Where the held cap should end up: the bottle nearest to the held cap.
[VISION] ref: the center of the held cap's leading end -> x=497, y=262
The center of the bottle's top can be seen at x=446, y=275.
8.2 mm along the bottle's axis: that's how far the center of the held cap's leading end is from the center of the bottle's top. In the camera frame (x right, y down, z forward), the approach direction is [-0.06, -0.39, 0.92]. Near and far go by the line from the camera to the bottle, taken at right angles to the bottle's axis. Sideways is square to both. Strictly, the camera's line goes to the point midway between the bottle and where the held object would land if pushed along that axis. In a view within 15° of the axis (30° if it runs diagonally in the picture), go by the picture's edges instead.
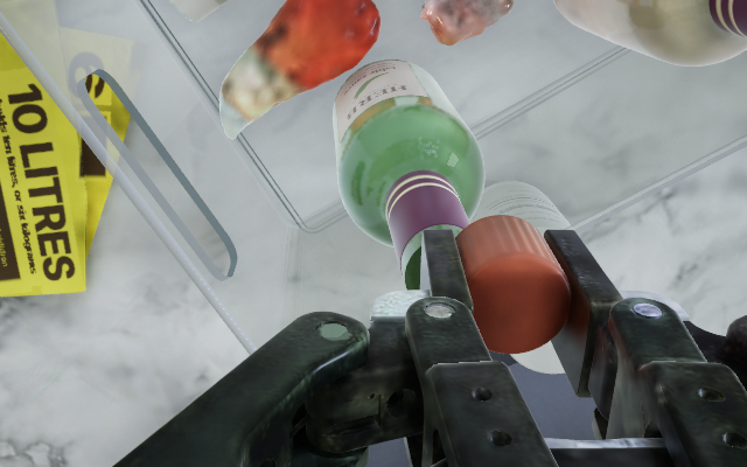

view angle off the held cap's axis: 27°
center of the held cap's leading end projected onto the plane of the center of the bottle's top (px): x=489, y=247
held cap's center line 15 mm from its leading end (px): x=509, y=292

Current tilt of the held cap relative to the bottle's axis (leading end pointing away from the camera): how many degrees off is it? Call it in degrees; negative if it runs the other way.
2

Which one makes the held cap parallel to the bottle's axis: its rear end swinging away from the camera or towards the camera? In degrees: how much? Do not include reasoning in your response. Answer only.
2° away

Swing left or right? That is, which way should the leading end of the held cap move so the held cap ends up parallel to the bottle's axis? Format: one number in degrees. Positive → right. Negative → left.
-3
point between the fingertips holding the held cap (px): x=493, y=268
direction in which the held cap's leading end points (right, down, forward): [-0.01, -0.39, 0.92]
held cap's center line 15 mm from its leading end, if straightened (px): x=513, y=292

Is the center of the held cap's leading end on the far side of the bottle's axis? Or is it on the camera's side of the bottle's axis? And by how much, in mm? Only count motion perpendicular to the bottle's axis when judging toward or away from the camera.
2 mm to the camera's side

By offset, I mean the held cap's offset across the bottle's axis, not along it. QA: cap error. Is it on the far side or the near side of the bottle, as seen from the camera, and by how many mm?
Near side, 2 mm
